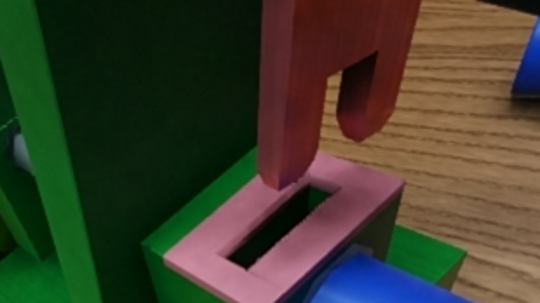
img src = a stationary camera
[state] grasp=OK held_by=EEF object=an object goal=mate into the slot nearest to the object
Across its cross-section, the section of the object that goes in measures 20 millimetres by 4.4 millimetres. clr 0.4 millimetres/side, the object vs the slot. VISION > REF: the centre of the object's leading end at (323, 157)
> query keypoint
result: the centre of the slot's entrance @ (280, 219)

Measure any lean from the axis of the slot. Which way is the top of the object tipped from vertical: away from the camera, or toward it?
away
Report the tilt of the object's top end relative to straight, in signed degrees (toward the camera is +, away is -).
-6°
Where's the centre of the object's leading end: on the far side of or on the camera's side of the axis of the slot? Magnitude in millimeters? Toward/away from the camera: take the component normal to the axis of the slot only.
camera's side, 1 mm
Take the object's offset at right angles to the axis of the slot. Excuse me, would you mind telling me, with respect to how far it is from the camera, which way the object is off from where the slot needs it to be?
Too near the camera
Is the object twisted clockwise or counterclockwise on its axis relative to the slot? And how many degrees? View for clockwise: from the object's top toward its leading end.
clockwise, 6°
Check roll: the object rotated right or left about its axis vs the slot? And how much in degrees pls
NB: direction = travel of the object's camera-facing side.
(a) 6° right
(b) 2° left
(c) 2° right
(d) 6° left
d
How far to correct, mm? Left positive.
5 mm
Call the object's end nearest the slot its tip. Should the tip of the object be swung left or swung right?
It should be swung right.
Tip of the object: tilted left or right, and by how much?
Left by 4°
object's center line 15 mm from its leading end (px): (342, 27)
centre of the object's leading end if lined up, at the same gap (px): (280, 159)
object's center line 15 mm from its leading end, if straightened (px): (333, 34)
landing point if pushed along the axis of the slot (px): (317, 220)
